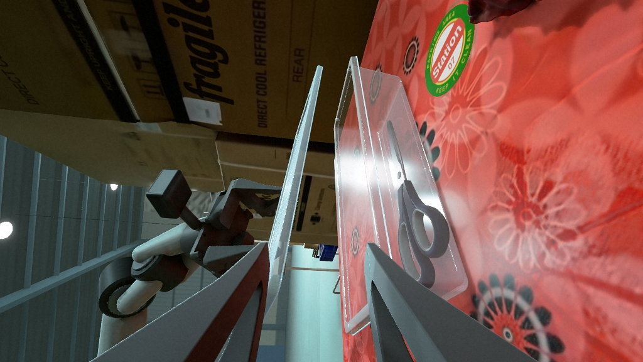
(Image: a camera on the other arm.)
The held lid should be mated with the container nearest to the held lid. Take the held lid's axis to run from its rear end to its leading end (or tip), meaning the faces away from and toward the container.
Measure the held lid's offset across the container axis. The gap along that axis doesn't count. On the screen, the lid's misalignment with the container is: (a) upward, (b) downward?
(b) downward

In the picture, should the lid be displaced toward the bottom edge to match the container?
No

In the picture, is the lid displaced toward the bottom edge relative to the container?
Yes

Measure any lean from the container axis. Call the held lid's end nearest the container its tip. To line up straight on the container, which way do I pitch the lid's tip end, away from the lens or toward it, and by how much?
Toward the lens, 2°

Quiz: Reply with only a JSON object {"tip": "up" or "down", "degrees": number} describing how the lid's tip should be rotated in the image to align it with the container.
{"tip": "up", "degrees": 11}
